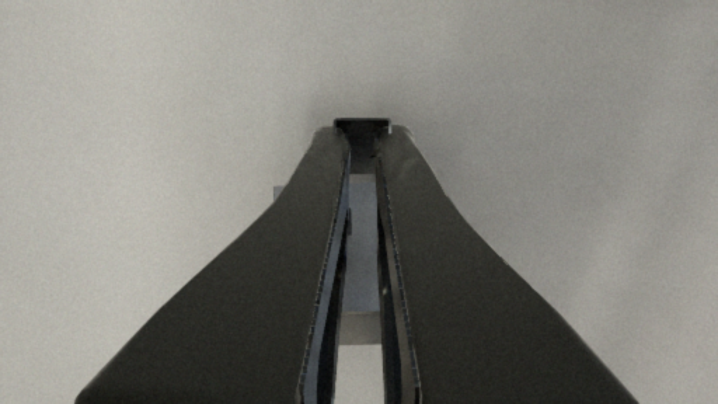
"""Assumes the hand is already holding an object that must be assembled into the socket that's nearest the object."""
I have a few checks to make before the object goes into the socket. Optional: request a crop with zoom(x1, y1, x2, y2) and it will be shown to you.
zoom(240, 50, 490, 300)
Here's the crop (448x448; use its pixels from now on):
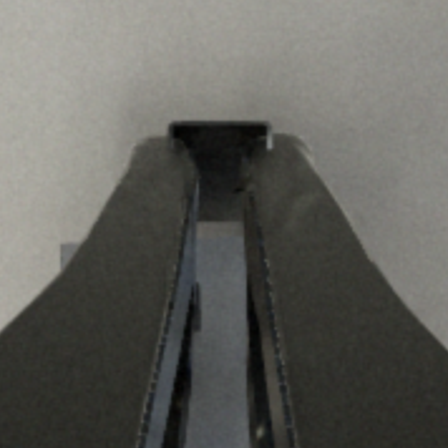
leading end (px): [223, 239]
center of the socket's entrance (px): [151, 307]
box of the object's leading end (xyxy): [177, 218, 269, 261]
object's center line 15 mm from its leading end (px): [221, 174]
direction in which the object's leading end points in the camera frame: [0.02, 0.38, 0.92]
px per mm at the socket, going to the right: 8.6

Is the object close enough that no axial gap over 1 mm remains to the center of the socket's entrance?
no
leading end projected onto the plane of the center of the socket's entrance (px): [228, 330]

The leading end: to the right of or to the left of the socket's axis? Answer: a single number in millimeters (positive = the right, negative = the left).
8.6

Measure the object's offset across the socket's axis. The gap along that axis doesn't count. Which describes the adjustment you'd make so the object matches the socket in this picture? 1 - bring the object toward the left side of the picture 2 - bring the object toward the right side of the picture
1

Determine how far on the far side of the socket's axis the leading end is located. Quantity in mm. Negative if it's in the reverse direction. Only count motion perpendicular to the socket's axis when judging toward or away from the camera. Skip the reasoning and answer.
-4.1

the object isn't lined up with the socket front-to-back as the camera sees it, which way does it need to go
back, away from the camera

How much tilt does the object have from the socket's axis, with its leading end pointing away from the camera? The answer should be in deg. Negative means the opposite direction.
8

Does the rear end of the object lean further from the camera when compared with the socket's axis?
no
